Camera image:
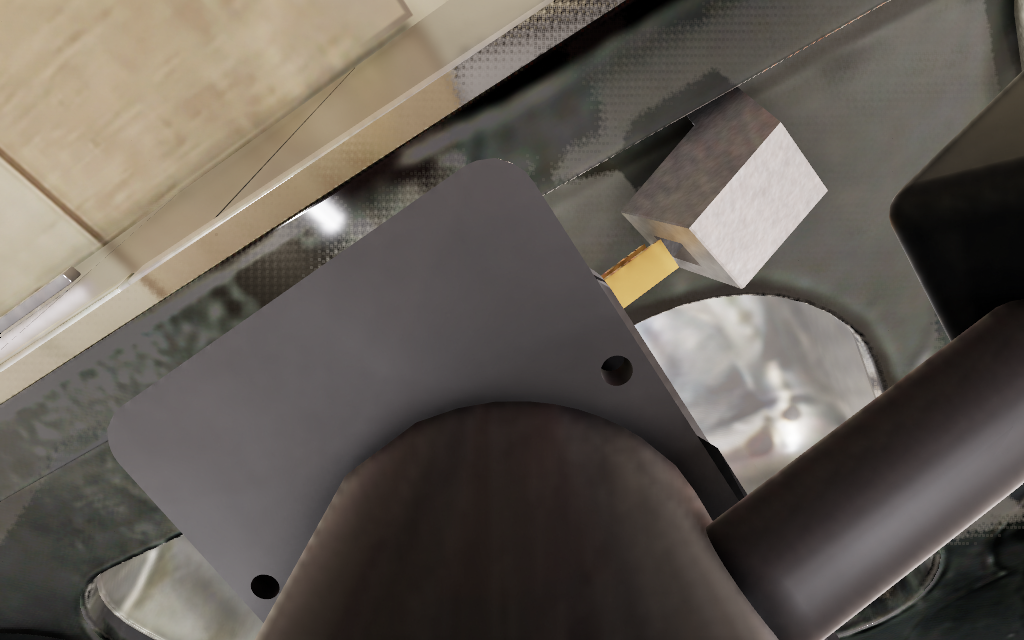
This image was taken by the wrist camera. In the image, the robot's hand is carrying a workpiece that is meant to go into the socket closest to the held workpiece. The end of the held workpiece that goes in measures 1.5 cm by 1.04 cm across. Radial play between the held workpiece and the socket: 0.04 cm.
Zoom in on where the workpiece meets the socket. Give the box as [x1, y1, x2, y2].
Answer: [600, 210, 720, 330]
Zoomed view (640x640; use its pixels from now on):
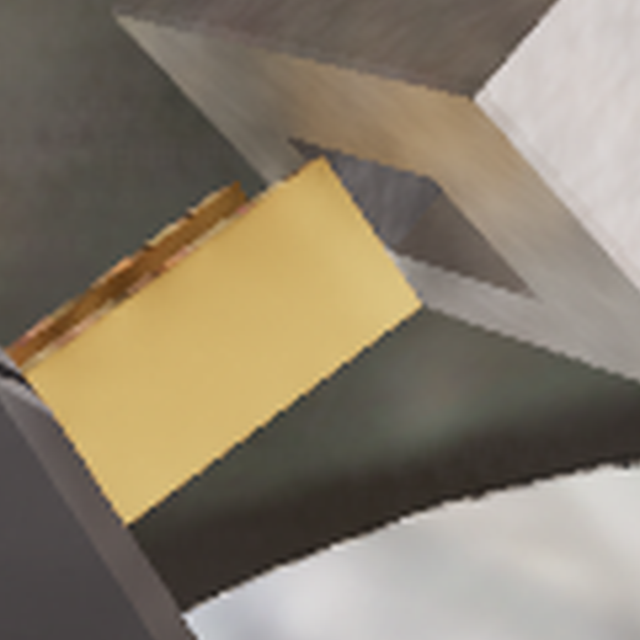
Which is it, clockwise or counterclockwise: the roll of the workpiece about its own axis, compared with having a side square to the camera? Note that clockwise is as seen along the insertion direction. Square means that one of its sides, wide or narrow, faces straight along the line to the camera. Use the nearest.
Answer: clockwise
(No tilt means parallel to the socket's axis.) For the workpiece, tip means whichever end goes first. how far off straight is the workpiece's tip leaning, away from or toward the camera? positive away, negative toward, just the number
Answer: +10°
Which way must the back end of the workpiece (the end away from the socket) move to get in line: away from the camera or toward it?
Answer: Away from the camera
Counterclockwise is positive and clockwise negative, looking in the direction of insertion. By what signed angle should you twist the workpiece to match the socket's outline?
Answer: -18°
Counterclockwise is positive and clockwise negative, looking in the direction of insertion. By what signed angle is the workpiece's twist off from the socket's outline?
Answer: +18°
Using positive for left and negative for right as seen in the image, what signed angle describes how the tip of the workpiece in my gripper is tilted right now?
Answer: -12°
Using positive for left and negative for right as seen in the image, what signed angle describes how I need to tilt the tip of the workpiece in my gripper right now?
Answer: 12°
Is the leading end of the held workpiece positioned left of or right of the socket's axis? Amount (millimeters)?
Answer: 3.1 mm left
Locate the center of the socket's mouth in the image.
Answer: [410, 217]
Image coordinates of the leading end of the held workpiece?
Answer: [318, 243]
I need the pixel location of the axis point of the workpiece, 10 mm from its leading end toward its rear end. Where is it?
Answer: [189, 339]
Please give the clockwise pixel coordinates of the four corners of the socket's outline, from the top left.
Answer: [284, 136], [432, 177], [542, 302], [390, 252]
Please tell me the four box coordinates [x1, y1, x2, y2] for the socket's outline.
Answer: [284, 136, 542, 302]
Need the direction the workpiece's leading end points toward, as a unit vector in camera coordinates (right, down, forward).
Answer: [0.80, -0.59, 0.13]
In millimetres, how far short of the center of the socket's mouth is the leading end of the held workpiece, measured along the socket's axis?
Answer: 4.7 mm
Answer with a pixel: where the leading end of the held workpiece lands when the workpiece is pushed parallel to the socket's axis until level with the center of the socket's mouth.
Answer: [369, 184]
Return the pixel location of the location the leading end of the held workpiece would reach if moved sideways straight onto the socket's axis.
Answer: [359, 276]
